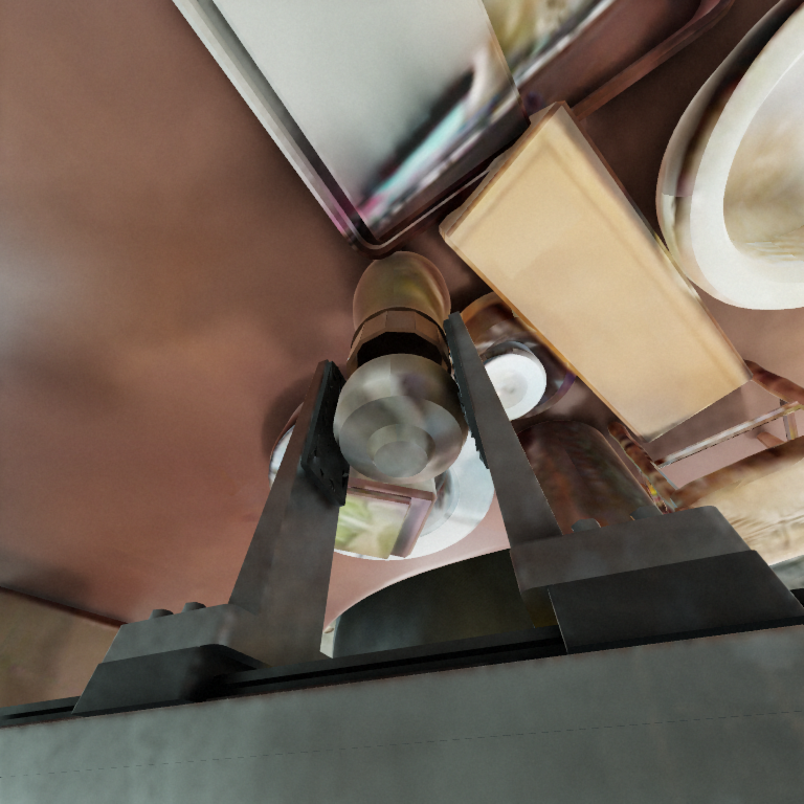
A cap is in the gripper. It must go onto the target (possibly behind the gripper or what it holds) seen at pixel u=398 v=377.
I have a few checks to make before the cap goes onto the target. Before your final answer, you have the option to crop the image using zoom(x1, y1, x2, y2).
zoom(290, 280, 510, 500)
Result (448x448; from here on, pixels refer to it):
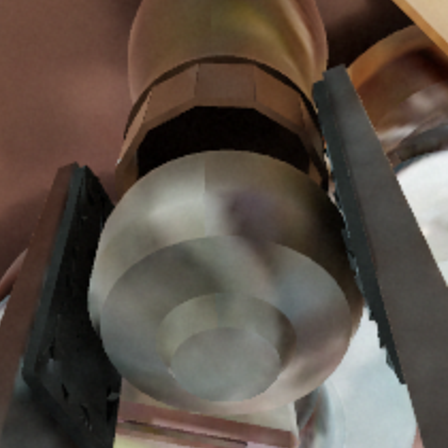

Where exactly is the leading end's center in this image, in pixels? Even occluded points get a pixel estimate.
(226, 252)

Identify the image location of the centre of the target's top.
(221, 198)

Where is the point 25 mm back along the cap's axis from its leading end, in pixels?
(226, 360)

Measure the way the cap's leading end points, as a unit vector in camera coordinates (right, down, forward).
[0.00, -0.62, 0.79]

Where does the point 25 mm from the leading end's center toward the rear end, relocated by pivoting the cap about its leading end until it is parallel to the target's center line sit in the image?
(223, 348)

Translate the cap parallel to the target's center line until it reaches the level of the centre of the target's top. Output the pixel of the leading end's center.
(226, 239)

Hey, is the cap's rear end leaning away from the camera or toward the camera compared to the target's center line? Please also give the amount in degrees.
Away, 6 degrees

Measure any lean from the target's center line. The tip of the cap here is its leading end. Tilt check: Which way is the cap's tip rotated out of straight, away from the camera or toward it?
The tip is rotated 6° toward the camera.

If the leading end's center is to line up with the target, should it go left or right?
Left

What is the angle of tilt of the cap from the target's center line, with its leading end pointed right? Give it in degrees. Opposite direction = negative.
-1

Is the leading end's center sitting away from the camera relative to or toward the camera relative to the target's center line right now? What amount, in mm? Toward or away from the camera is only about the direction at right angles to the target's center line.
Away, 8.2 mm

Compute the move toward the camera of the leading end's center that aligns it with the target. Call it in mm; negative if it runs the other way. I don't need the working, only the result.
8.2
